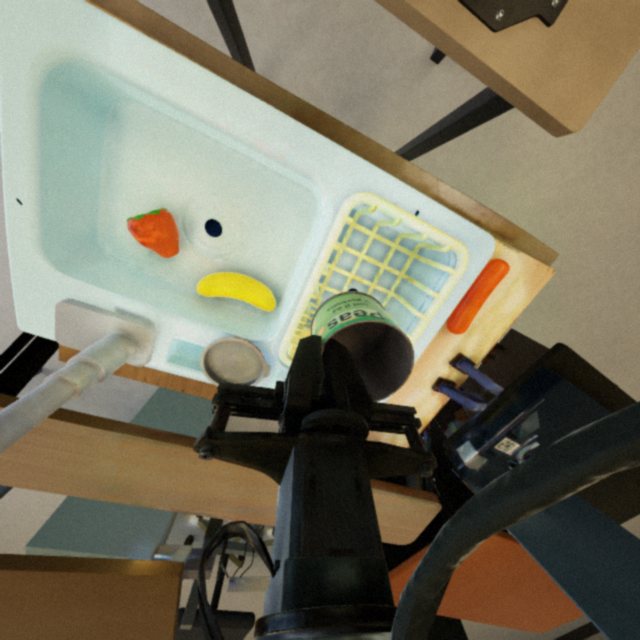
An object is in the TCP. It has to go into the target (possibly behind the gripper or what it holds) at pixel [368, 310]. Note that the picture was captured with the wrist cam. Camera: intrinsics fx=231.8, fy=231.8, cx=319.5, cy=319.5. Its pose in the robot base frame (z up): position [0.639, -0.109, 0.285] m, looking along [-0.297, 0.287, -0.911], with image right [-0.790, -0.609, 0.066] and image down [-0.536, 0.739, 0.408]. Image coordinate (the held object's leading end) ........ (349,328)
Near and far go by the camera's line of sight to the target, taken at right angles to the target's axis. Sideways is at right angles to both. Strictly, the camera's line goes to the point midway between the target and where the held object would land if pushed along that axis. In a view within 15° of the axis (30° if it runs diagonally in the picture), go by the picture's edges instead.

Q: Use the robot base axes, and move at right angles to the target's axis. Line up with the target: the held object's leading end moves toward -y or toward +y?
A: -y

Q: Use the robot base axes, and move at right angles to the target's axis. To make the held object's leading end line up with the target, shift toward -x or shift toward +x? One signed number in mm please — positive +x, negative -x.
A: -18

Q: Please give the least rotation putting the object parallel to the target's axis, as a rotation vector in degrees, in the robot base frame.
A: [0, 0, 0]

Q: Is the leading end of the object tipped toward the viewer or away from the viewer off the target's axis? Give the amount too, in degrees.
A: away, 1°

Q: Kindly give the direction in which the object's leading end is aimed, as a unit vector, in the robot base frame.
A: [-0.01, 0.01, -1.00]

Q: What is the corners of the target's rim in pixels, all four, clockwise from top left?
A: (356,195), (468,255), (376,390), (282,358)

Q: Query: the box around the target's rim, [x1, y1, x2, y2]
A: [282, 195, 468, 390]

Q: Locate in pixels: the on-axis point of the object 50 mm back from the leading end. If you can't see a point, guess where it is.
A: (363,361)

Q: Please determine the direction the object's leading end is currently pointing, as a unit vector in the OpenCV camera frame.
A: [-0.06, -0.40, 0.91]

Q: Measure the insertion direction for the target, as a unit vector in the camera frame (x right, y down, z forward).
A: [-0.07, -0.41, 0.91]
